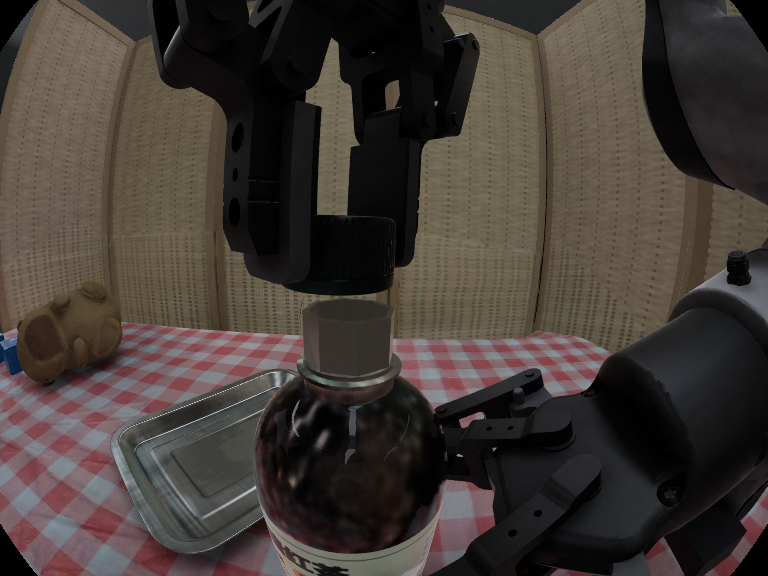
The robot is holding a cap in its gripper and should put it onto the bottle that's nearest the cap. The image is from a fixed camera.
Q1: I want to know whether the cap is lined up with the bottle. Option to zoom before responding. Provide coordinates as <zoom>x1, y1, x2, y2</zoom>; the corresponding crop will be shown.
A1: <zoom>240, 160, 470, 390</zoom>
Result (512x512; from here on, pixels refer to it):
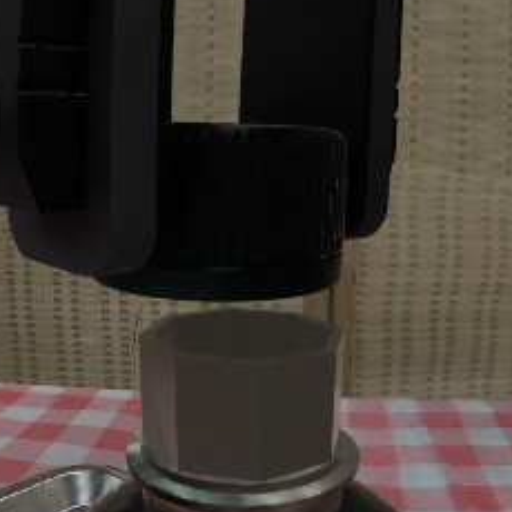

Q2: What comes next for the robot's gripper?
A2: Shift the cap 3.3 mm right and 2.8 mm to the near side. Then guide it straight on.

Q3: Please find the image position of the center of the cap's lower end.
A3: (215, 272)

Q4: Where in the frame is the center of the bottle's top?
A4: (243, 331)

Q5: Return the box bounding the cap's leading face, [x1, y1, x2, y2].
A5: [91, 251, 340, 303]

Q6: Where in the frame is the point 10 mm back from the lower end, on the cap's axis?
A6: (217, 188)

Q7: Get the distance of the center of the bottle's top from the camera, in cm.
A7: 8.1 cm

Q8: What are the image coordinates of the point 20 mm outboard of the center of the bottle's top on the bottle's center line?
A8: (246, 159)

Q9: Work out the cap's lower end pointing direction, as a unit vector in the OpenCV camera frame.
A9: [-0.05, 0.98, 0.21]

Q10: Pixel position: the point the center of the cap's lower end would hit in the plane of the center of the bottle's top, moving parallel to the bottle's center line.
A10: (215, 324)

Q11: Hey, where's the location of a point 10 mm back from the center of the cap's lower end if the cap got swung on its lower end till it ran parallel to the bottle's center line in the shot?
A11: (217, 188)

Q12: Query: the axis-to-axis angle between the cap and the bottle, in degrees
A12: 1°
